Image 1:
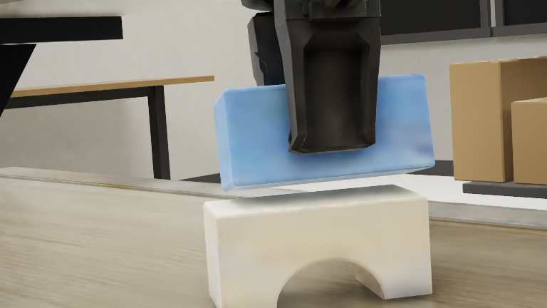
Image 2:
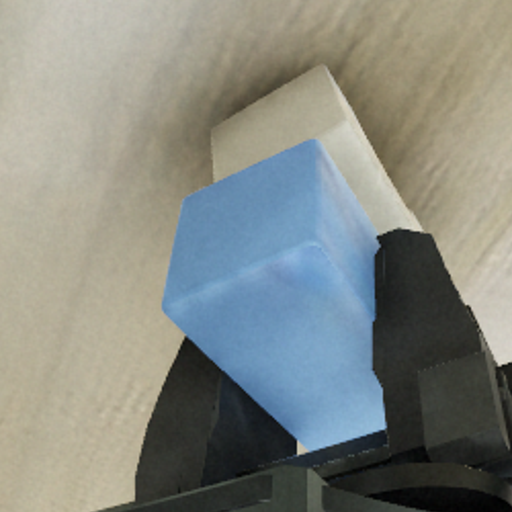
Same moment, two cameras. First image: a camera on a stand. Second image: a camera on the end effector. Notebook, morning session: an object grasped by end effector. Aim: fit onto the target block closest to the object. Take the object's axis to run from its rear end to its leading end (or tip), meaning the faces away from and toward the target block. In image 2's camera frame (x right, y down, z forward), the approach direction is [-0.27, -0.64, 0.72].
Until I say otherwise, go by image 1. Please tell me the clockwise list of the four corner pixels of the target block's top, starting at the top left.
[202, 201], [395, 183], [429, 195], [216, 215]
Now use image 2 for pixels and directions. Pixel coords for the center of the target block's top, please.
[355, 266]
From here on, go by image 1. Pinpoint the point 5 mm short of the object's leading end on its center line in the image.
[324, 163]
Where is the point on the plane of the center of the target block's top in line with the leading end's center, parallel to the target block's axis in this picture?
[327, 194]
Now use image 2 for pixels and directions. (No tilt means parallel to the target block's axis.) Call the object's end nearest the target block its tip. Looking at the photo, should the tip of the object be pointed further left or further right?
It should be pointed further left.
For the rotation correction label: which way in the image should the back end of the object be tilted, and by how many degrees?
Right, 10.0°
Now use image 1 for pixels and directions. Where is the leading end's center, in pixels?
[326, 179]
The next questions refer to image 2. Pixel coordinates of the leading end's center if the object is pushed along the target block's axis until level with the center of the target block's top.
[321, 260]
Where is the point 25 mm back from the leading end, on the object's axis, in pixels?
[328, 372]
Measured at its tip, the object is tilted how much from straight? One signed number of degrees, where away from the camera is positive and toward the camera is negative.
-3.2°
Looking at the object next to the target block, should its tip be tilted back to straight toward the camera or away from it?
Its tip should be tilted back away from the camera.
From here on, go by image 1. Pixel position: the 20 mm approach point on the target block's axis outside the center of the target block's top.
[308, 131]
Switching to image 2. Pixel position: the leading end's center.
[325, 273]
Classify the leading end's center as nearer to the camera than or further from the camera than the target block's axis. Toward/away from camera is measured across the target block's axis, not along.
Nearer
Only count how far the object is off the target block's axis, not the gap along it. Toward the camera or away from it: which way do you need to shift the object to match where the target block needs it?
Away
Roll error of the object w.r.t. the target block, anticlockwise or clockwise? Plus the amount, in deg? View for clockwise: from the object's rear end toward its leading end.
Clockwise, 0.5°
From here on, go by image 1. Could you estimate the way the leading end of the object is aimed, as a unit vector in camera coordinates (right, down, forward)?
[0.11, 0.99, -0.08]
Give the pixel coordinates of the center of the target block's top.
[312, 198]
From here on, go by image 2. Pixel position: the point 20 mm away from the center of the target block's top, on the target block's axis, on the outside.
[377, 331]
